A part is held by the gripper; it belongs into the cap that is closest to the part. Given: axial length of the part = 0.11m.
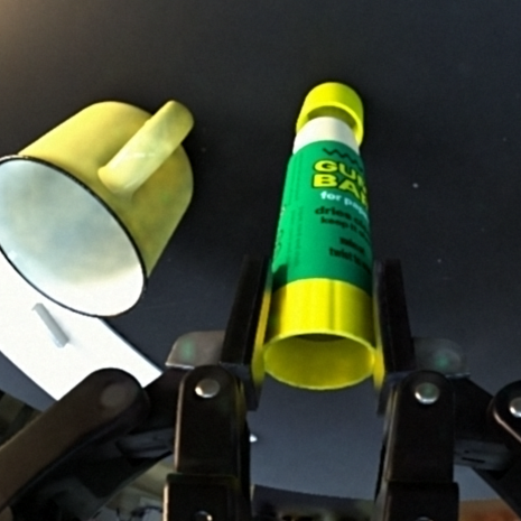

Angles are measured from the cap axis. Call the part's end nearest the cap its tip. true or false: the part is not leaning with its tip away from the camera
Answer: true

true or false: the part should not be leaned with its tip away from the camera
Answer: false

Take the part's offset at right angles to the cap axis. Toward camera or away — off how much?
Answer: 1.5 mm toward the camera.

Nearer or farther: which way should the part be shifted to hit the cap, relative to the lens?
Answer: Farther

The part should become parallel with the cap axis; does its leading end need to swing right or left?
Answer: Right

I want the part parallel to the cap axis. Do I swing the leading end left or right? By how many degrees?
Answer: 4° right
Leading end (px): (326,141)
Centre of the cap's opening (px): (329,132)
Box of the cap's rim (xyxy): [299, 104, 359, 158]
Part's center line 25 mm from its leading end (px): (325,173)
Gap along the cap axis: 12.5 mm
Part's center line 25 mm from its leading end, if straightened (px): (321,169)
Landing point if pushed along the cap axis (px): (328,129)
